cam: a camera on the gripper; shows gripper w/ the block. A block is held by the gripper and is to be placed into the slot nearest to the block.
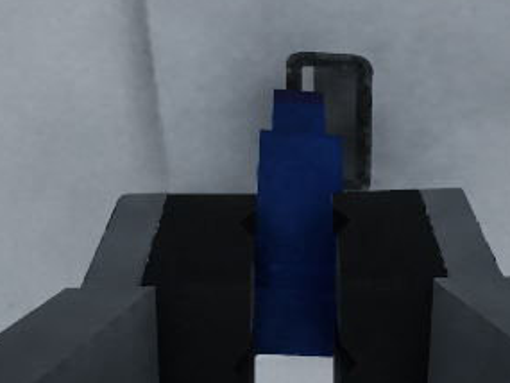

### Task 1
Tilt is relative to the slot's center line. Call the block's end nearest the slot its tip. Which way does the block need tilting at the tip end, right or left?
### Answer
Right
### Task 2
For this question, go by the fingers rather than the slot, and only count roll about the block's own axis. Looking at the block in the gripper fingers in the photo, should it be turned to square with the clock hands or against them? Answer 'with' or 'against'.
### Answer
against
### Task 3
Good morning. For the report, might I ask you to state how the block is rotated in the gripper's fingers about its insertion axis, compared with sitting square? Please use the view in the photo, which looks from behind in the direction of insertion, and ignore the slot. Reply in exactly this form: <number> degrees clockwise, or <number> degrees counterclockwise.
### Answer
5 degrees clockwise
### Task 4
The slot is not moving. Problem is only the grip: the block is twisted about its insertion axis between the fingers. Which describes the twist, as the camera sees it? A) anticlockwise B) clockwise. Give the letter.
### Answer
B
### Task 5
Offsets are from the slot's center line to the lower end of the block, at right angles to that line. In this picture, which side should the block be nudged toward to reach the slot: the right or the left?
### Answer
It should be nudged toward the right.
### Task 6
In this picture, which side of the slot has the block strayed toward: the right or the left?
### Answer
It has strayed toward the left.
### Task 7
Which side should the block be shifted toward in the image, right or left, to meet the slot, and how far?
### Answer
Right, 4.4 mm
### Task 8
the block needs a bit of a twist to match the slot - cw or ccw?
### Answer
ccw
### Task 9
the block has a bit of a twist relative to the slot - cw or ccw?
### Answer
cw
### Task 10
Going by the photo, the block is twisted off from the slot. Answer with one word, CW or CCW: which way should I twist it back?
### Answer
CCW
